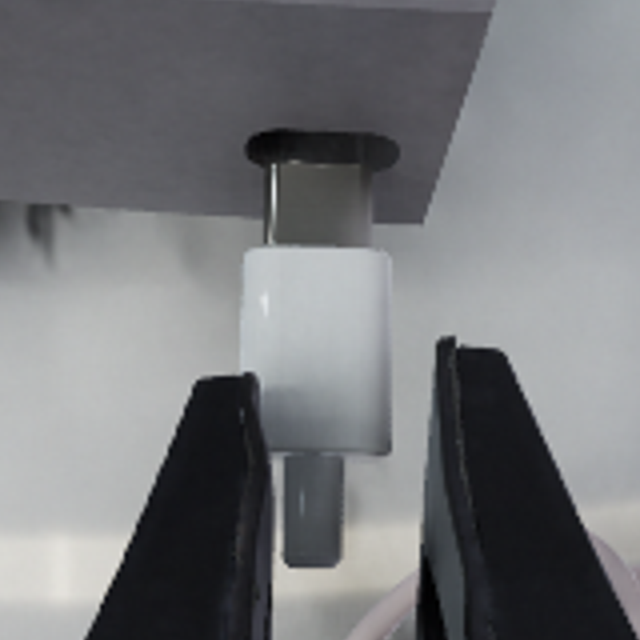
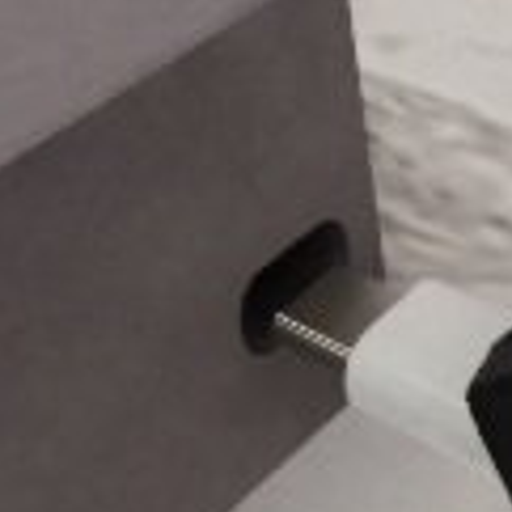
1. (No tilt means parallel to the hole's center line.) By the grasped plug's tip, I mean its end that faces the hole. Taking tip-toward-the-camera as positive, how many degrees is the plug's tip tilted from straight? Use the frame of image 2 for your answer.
5 degrees
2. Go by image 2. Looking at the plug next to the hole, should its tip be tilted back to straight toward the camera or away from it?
Its tip should be tilted back away from the camera.
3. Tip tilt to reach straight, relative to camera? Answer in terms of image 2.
5° away from the camera.
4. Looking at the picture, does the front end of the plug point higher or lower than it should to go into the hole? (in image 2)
higher
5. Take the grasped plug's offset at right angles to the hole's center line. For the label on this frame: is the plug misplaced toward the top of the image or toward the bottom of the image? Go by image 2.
Bottom
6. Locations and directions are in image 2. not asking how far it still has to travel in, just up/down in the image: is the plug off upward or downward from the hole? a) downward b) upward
a
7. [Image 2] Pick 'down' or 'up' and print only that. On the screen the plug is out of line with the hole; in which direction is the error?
down
